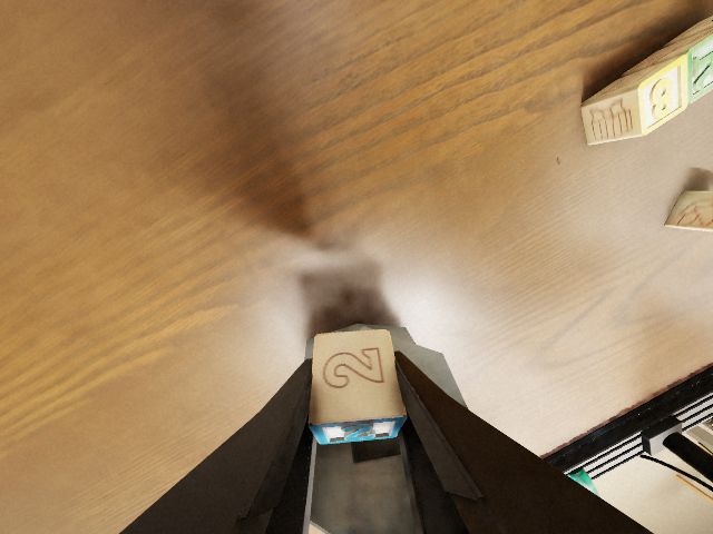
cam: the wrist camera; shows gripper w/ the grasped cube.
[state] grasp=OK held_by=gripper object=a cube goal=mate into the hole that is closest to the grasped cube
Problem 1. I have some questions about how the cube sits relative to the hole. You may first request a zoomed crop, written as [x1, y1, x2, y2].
[260, 324, 470, 534]
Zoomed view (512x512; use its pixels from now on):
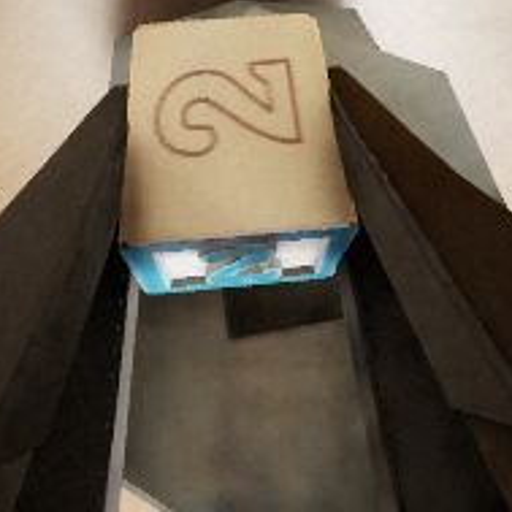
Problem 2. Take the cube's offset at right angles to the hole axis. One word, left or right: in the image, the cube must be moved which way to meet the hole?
right
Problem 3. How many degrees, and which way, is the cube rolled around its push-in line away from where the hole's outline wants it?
4° clockwise.
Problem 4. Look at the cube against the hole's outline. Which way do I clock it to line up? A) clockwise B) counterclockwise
B
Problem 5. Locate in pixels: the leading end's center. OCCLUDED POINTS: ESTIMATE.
(233, 181)
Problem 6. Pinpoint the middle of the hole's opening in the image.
(296, 219)
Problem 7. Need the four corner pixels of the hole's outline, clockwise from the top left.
(207, 147), (350, 125), (403, 306), (227, 340)
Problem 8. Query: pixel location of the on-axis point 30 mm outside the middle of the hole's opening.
(313, 162)
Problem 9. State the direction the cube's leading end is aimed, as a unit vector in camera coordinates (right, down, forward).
[0.00, 0.74, 0.68]
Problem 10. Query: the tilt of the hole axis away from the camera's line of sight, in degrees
15
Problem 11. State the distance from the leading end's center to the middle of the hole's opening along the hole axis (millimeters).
14.4
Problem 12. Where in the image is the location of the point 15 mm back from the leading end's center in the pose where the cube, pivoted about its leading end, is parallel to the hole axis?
(233, 149)
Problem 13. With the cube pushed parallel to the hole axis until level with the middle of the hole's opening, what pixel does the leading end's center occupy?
(232, 206)
